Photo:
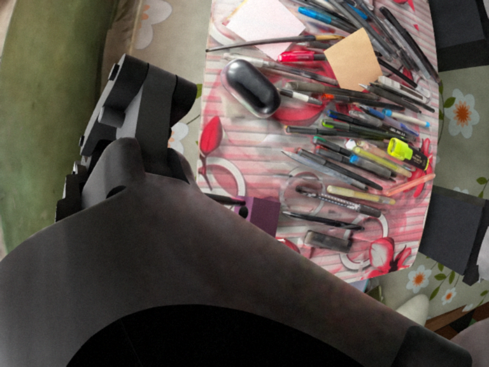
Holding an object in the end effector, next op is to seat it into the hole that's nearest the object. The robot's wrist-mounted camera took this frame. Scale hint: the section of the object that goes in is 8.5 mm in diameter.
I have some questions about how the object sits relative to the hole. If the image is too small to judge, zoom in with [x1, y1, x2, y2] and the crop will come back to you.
[200, 150, 300, 250]
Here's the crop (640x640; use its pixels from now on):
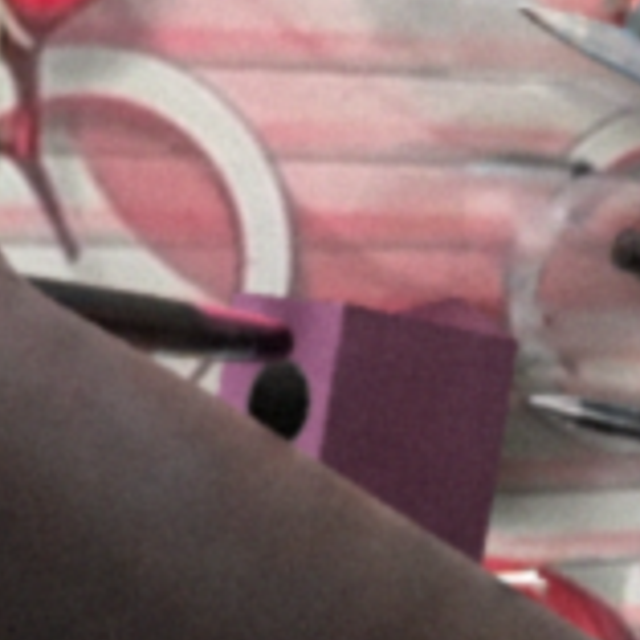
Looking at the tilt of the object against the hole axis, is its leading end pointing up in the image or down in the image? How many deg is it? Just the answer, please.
up, 2°
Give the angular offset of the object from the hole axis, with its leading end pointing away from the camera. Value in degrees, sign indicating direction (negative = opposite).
4
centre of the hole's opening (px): [278, 403]
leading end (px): [282, 343]
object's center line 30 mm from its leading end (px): [142, 324]
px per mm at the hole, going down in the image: 6.3
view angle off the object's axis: 42°
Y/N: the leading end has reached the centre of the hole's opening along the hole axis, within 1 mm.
yes
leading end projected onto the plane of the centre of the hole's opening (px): [284, 343]
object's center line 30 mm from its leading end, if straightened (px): [134, 314]
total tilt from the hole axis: 5°
